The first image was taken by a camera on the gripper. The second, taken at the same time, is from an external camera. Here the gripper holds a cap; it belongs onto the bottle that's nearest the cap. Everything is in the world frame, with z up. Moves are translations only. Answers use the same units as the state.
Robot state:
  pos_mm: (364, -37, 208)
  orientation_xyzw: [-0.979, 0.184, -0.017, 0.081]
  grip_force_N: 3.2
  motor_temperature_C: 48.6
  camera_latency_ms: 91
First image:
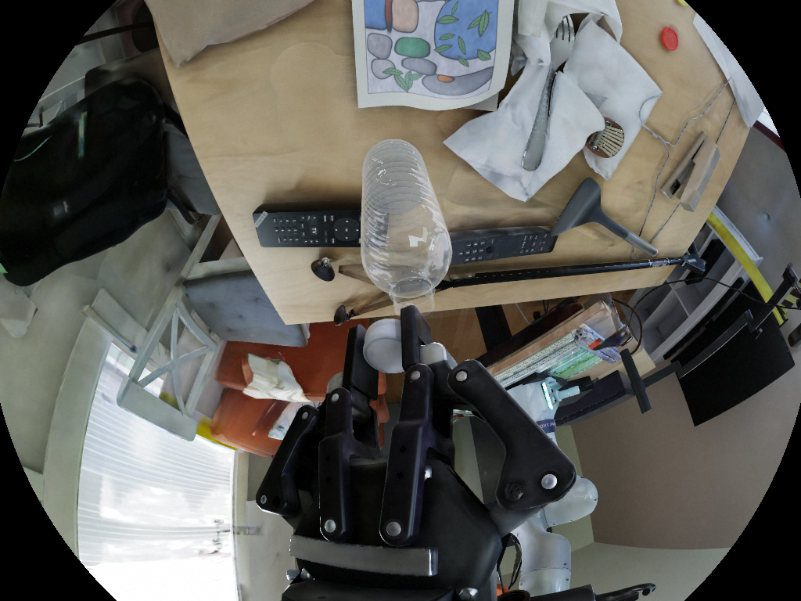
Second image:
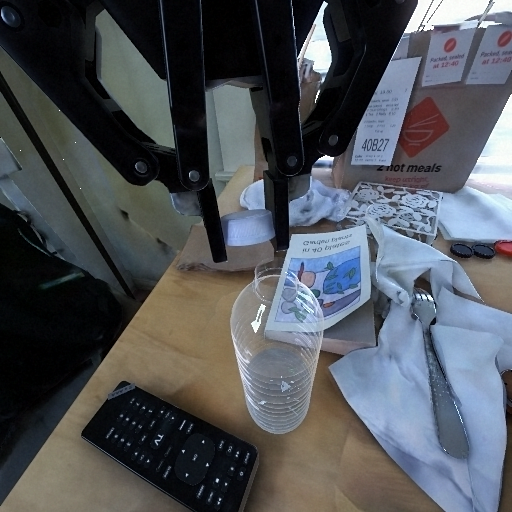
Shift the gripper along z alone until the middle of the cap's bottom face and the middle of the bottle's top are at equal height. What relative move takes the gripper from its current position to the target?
(0, 0, -30)

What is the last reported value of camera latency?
91 ms
